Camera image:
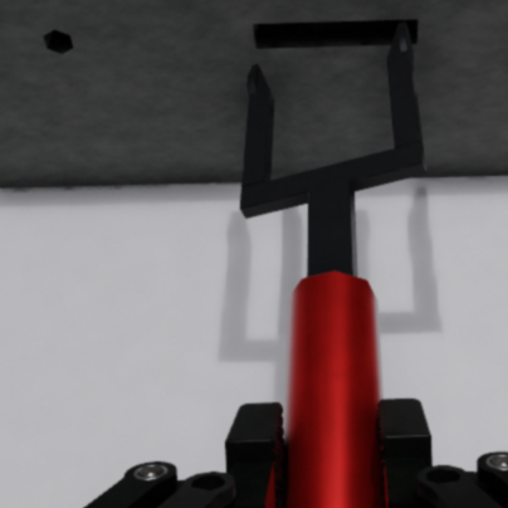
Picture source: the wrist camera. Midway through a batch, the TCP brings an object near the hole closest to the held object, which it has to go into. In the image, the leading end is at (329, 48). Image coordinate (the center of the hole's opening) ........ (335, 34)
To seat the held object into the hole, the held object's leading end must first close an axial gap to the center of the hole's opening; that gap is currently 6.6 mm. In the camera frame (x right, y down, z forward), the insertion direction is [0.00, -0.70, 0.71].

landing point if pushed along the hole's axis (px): (329, 33)
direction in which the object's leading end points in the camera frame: [-0.01, -0.69, 0.72]

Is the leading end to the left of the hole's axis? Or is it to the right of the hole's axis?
left

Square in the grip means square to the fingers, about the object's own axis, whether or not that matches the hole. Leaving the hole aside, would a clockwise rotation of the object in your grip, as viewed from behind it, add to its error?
No

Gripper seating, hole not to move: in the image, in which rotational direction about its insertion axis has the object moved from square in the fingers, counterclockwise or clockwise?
Counterclockwise

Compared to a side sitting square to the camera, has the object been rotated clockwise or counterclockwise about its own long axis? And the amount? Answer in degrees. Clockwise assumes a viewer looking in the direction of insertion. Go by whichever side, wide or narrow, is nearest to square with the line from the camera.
counterclockwise, 19°
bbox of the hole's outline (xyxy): [252, 19, 418, 48]

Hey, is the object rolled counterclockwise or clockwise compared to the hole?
counterclockwise

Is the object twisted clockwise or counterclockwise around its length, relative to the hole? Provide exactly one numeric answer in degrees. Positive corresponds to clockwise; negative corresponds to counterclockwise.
-18
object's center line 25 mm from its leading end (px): (330, 110)
